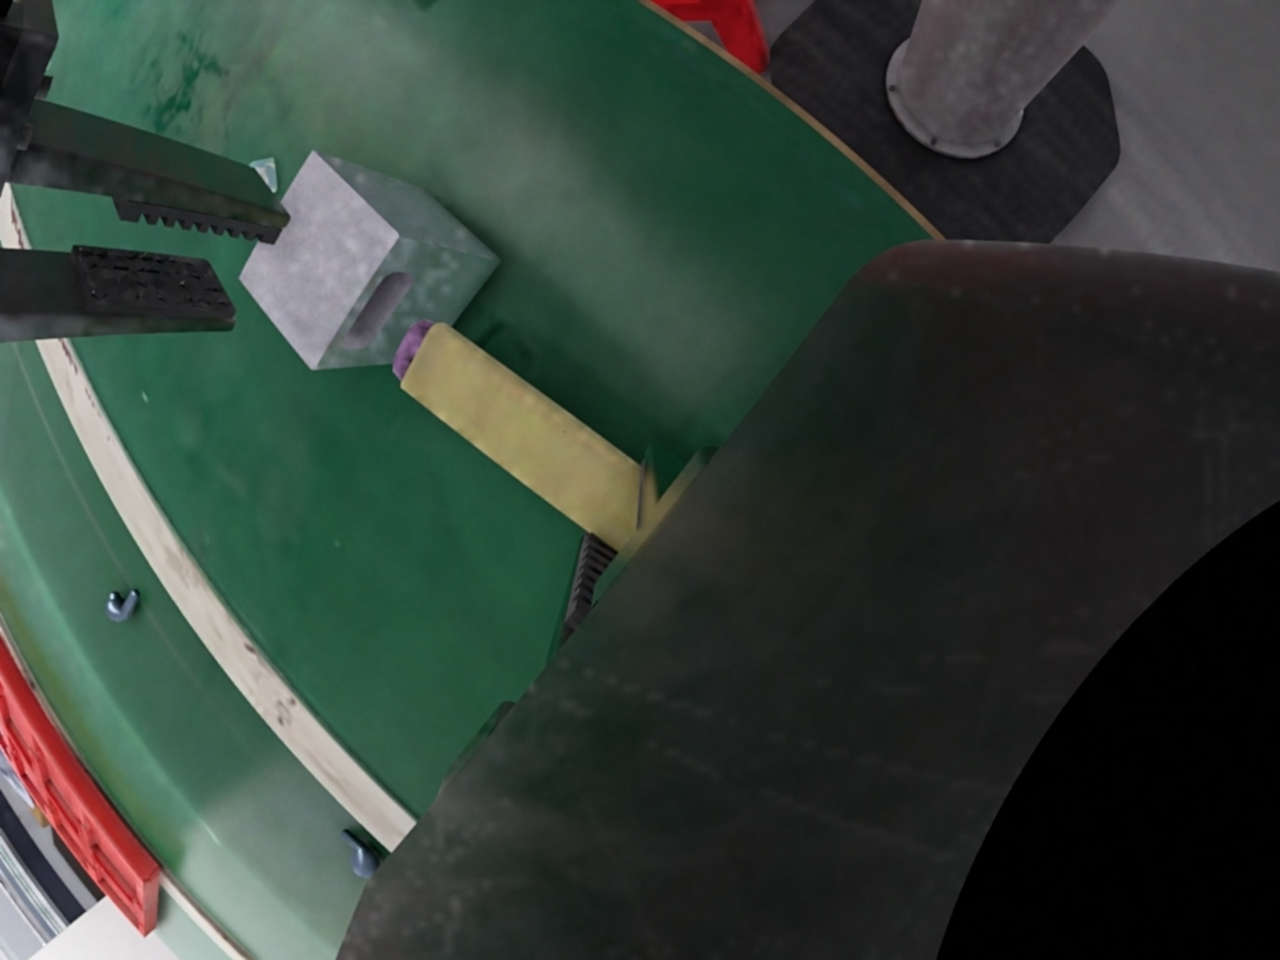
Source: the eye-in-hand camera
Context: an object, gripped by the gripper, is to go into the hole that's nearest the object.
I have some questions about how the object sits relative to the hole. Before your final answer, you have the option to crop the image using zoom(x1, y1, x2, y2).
zoom(290, 140, 720, 570)
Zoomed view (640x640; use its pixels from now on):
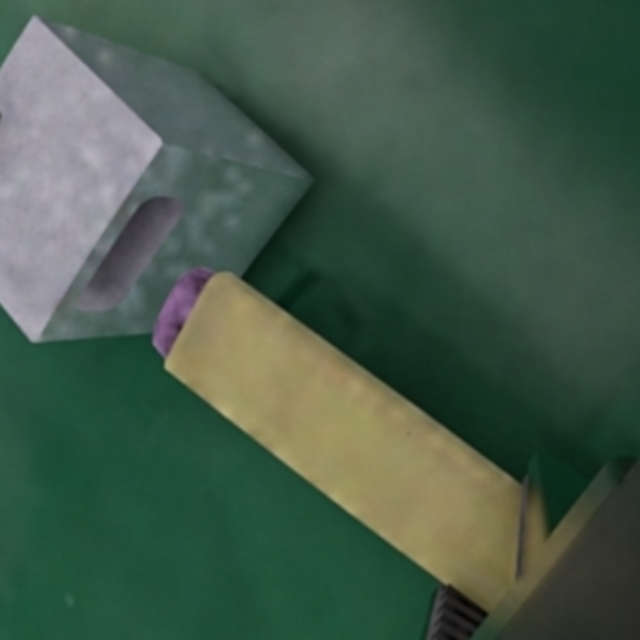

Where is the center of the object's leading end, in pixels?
x=172, y=301

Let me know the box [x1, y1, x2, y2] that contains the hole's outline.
[78, 196, 184, 311]

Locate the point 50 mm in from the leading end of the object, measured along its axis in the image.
x=404, y=476

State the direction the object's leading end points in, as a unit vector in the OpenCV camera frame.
[-0.80, -0.59, 0.02]

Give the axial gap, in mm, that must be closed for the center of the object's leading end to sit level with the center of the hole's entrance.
11 mm

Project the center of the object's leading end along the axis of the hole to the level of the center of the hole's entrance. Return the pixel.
x=133, y=259

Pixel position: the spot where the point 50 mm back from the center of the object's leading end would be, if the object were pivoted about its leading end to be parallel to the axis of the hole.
x=374, y=510

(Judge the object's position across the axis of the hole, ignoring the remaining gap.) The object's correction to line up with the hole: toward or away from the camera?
Toward

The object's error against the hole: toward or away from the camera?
Away

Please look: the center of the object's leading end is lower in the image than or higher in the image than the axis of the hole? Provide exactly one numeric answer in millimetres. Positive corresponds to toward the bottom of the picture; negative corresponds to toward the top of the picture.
0

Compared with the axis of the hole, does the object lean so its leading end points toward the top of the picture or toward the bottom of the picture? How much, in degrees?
Down, 8°

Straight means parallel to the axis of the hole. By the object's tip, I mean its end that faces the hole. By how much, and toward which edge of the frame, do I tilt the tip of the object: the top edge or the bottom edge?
8° toward the top edge

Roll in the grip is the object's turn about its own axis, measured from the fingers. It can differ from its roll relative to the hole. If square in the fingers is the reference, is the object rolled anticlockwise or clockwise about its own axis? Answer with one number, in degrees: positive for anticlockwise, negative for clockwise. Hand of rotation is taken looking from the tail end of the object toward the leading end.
-1
